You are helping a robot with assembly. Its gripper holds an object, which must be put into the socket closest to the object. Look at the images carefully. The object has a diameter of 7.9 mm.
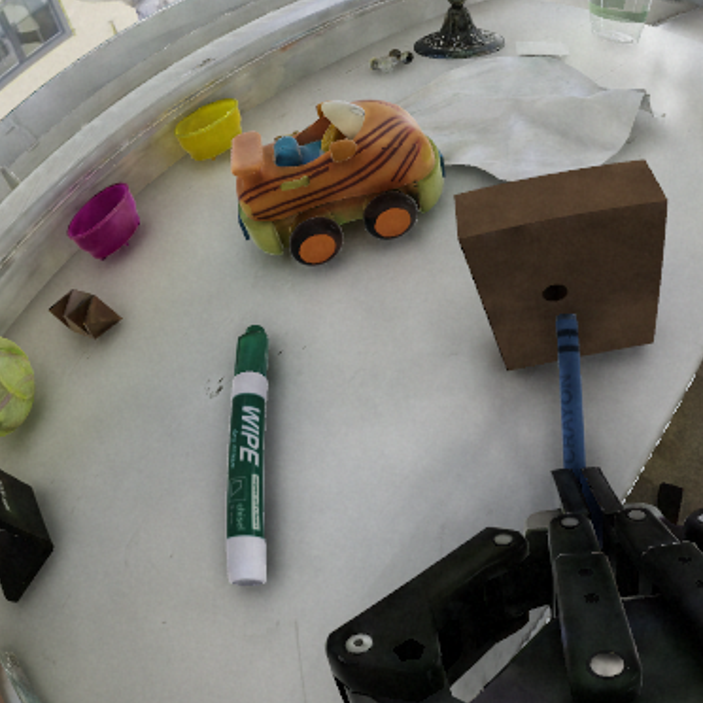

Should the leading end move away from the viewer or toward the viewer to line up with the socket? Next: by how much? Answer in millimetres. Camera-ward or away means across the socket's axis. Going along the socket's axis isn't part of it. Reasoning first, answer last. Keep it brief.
Leading end at (566, 315), socket at (555, 293)
Gap along the axis ≈ 5.0 mm
Pushed straight in, it lands at (563, 305)
Its miss has a component of 13.6 px away from the viewer
Scale that way ≈ 1.72 px/mm
Offset = 13.6 / 1.72 = 7.9 mm
Answer: toward, 7.9 mm

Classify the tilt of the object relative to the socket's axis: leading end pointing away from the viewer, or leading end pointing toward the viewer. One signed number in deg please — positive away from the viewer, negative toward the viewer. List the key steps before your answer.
If it were straight, the object would be seen about 53° from end-on
It's seen about 74° from end-on
Its back end leans 74 - 53 = 21° away from the viewer, so its leading end points toward the viewer
Answer: -21

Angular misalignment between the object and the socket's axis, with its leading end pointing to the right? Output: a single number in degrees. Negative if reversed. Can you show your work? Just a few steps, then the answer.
Leading end at (566, 315)
50 mm back along its center line: (574, 453)
If it were straight, that would be at (594, 439)
The difference has a component of 23.5 px to the left
At about 2.98 px/mm, that's 23.5 / 2.98 = 7.9 mm
Its back end leans asin(7.9 / 50) = 9° that way, so its leading end points to the right
Answer: 9

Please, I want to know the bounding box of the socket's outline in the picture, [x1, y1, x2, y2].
[542, 284, 567, 301]

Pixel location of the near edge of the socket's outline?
(553, 284)
